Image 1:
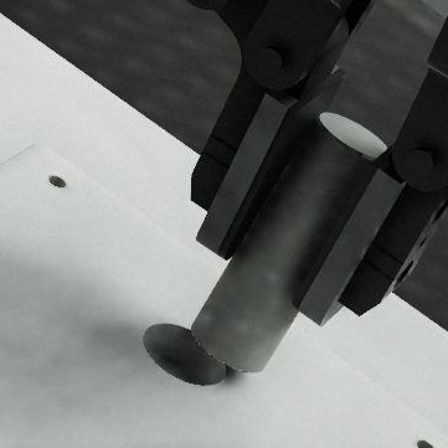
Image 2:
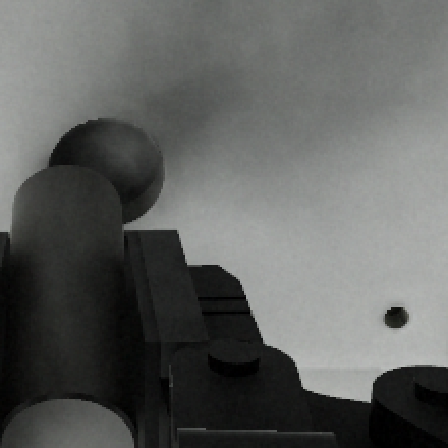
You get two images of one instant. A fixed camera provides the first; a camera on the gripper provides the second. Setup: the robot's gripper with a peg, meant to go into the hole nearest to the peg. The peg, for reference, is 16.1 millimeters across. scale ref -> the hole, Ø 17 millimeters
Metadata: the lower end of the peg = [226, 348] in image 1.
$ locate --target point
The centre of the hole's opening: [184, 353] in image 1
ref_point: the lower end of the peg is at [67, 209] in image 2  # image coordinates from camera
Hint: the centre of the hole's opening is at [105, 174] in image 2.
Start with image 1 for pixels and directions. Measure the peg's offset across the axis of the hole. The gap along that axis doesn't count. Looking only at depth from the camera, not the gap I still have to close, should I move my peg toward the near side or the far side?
Toward the near side.
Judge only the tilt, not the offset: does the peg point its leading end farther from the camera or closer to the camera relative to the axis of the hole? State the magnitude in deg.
10° closer
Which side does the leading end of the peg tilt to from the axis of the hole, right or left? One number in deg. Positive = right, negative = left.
-1
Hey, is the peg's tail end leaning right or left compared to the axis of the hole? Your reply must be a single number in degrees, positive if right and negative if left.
1
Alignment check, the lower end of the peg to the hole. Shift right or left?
left
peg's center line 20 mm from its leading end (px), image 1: [278, 263]
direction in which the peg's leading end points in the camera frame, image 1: [-0.47, 0.81, 0.34]
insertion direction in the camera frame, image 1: [-0.41, 0.76, 0.50]
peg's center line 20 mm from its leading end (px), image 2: [66, 291]
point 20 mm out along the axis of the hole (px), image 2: [108, 229]
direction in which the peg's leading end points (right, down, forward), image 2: [0.04, -0.55, 0.83]
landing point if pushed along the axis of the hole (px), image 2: [67, 199]
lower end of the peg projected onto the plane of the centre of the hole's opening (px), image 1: [218, 363]
